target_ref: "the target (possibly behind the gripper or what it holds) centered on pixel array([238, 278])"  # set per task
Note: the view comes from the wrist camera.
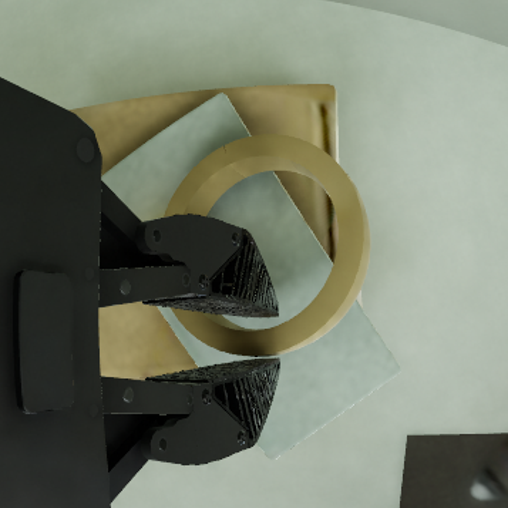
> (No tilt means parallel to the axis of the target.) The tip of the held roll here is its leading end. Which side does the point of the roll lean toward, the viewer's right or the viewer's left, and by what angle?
The viewer's right, 17°
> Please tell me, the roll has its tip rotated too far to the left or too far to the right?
Too far to the right.
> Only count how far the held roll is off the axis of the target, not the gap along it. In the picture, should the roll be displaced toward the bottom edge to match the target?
Yes
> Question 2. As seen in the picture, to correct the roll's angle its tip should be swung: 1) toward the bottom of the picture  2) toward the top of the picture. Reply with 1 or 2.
2
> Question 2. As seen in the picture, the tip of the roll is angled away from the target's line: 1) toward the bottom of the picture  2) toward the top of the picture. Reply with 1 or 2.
1
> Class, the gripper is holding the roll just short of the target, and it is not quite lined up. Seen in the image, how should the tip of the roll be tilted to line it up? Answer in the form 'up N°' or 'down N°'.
up 8°
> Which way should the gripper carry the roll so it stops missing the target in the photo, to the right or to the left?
It should carry it to the left.
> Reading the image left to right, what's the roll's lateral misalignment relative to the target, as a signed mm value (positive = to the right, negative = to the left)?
+17.0 mm
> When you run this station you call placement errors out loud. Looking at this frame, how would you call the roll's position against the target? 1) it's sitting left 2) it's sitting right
2
